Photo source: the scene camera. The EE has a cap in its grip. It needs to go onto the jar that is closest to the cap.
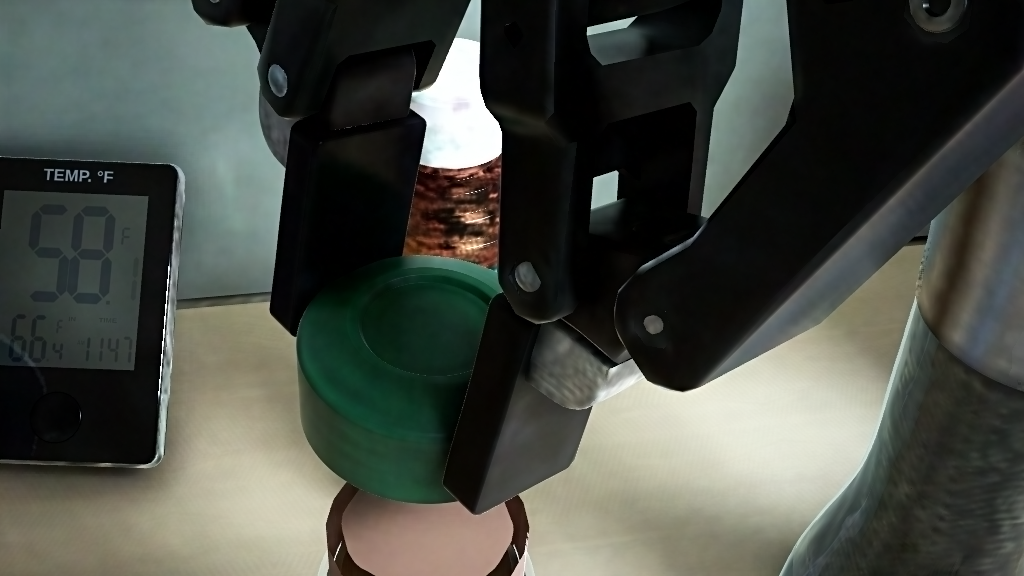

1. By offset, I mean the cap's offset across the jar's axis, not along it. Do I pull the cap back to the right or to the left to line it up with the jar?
right

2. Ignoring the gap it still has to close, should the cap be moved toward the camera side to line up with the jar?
Yes

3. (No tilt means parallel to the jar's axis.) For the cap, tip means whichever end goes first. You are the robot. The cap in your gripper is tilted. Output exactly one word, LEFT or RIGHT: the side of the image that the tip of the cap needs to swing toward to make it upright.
RIGHT

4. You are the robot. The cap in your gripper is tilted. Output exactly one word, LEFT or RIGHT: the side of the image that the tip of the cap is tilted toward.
LEFT

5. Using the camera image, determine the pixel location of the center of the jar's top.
(427, 521)

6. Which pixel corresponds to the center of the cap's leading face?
(423, 408)

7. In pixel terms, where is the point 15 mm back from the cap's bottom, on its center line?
(430, 342)

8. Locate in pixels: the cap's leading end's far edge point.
(424, 324)

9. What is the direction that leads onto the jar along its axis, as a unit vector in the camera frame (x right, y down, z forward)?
[-0.06, 0.75, 0.66]

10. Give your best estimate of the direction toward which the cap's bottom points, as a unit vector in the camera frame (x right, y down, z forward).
[-0.12, 0.75, 0.65]

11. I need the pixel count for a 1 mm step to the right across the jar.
5.7

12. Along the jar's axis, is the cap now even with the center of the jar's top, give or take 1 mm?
no

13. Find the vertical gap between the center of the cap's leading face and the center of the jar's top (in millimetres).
24.0 mm

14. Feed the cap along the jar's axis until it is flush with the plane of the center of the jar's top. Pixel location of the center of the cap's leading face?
(422, 499)
